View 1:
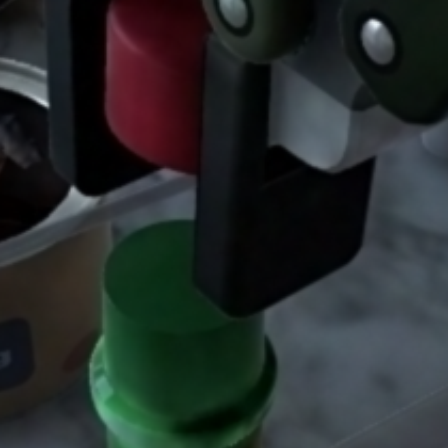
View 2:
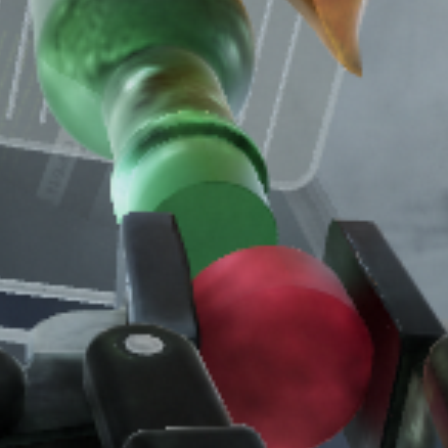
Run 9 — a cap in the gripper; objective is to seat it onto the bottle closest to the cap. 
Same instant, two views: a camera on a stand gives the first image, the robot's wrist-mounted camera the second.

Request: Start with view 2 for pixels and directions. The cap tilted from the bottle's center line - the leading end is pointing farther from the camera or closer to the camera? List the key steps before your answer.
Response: If it were straight, the cap would be seen about 33° from end-on
It's seen about 29° from end-on
Its tail end leans 33 - 29 = 4° closer to the camera, so its leading end points farther from the camera
Answer: farther

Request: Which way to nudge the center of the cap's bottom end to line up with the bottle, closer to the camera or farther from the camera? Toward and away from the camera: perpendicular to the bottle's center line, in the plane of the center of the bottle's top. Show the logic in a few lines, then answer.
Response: View 2: leading end at (260, 329), bottle at (209, 245)
View 1: leading end at (211, 115), bottle at (184, 273)
Let g be the gap along the axis, d the offset away from view 2's camera, and s the offset to the right in view 2
s ≈ 2.9 mm
In view 2 it looks 12.5 mm out along the axis: 0.48 g + 0.87 d - 0.01 s = 12.5
In view 1 it looks 18.6 mm out along the axis: 0.7 g - 0.63 d - 0.34 s = 18.6
Solving: g = 27.4 mm, d = -0.7 mm
Answer: farther
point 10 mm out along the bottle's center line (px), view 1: (185, 218)
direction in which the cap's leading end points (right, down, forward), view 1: [-0.19, 0.75, 0.63]
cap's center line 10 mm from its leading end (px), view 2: (275, 365)
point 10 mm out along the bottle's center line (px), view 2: (220, 277)
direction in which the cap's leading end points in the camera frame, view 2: [-0.07, -0.34, 0.94]
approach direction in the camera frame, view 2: [-0.07, -0.41, 0.91]
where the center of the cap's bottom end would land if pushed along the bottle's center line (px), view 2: (226, 234)
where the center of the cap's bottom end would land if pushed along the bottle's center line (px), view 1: (207, 276)
